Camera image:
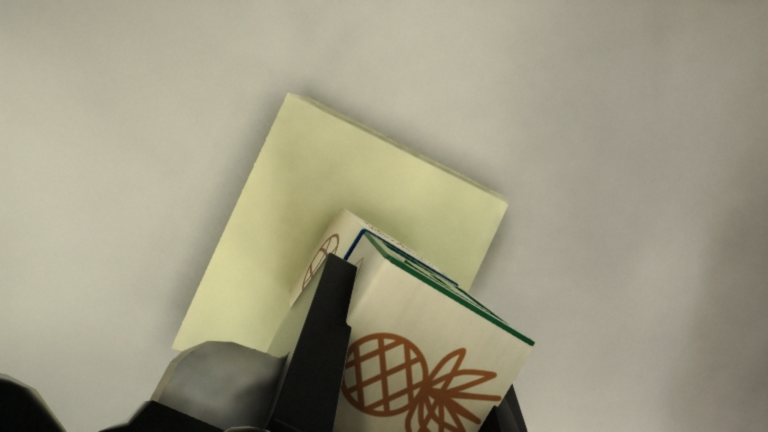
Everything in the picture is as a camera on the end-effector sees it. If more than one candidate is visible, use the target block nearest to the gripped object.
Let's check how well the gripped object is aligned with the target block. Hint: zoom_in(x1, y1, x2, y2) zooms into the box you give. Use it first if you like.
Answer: zoom_in(230, 112, 550, 432)
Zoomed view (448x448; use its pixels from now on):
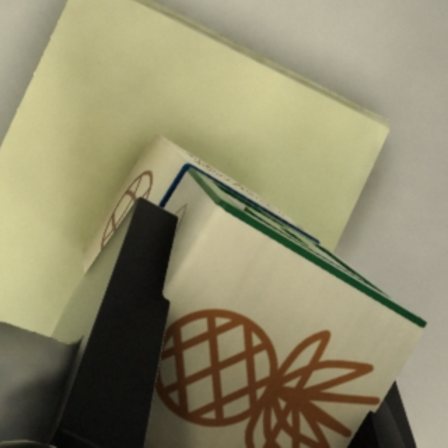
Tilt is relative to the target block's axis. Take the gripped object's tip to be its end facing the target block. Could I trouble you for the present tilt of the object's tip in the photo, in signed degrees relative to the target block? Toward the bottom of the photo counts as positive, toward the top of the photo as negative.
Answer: +6°
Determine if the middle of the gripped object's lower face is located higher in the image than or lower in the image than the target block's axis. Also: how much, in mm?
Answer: 0.5 mm lower
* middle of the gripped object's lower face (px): (217, 288)
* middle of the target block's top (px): (212, 277)
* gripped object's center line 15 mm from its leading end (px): (236, 325)
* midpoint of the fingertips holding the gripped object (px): (226, 311)
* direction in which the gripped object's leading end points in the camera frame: [-0.16, -0.09, 0.98]
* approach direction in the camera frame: [-0.28, -0.18, 0.94]
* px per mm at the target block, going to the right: 5.8
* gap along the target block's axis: 3.0 mm
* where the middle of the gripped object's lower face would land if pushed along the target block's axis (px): (212, 280)
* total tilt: 9 deg
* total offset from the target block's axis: 0.5 mm
